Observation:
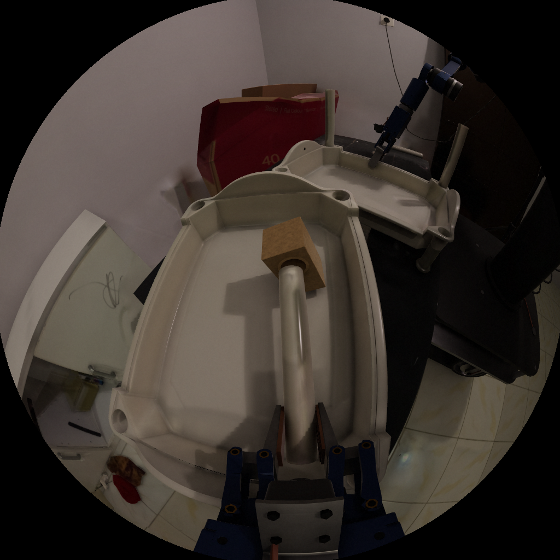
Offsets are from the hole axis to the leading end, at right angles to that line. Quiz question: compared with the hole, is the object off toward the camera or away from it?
Away from it
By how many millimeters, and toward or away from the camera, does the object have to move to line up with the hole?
6.0 mm toward the camera.
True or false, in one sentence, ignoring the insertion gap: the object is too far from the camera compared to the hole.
True, it is too far from the camera.
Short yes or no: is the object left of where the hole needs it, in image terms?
Yes
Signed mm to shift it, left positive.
-3.2 mm
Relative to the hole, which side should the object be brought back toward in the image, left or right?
Right
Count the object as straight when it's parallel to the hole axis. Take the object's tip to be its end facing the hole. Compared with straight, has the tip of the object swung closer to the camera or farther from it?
closer
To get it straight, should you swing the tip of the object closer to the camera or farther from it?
farther
